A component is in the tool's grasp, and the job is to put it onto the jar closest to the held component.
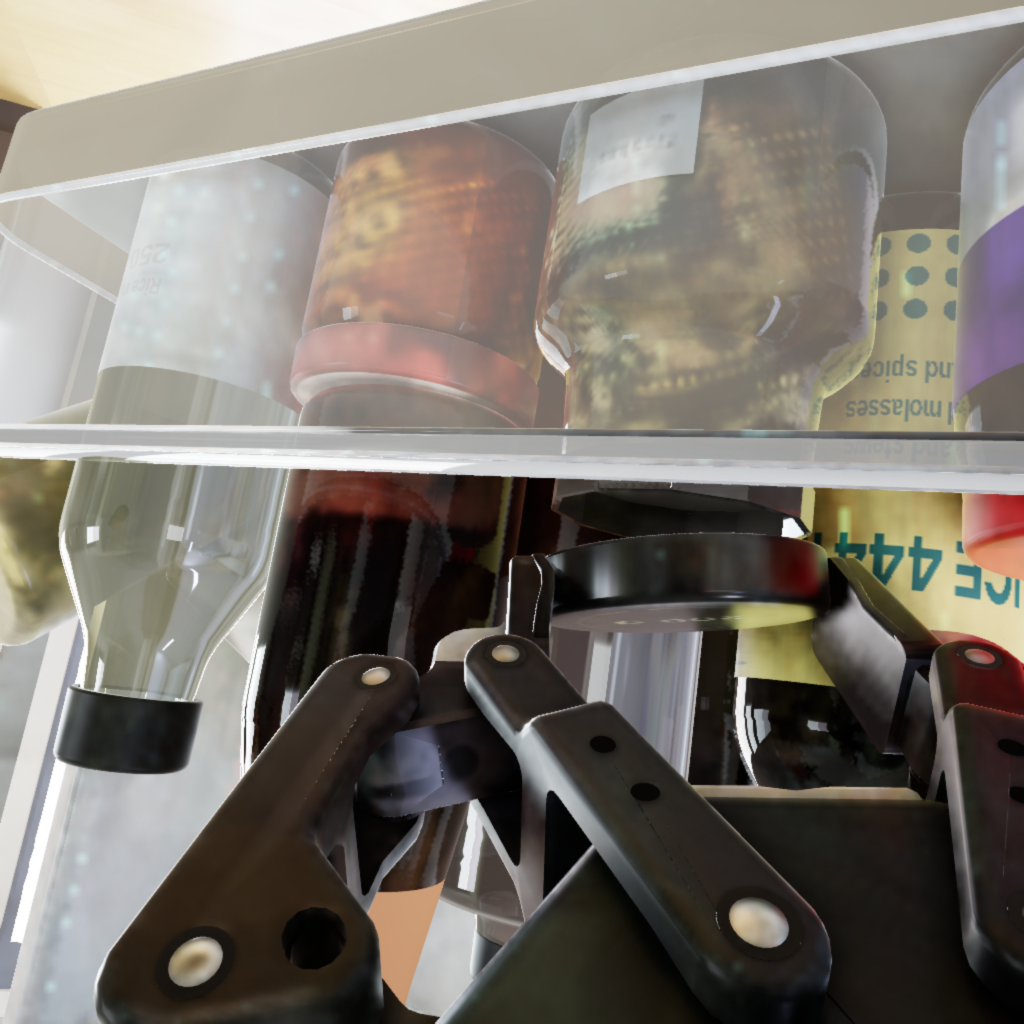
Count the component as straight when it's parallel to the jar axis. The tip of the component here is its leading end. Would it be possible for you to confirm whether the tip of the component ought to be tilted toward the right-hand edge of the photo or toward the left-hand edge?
It ought to be tilted toward the right-hand edge.
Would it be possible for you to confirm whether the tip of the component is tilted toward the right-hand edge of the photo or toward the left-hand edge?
It is tilted toward the left-hand edge.
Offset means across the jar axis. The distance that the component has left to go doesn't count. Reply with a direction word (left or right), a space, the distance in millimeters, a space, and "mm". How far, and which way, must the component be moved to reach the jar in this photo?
left 1.0 mm
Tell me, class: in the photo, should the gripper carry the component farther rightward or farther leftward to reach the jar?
It should carry it farther leftward.
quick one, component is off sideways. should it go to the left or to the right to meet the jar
to the left
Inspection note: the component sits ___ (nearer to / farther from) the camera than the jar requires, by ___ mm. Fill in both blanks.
Farther from, 4.3 mm
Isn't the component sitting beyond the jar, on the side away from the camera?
Yes
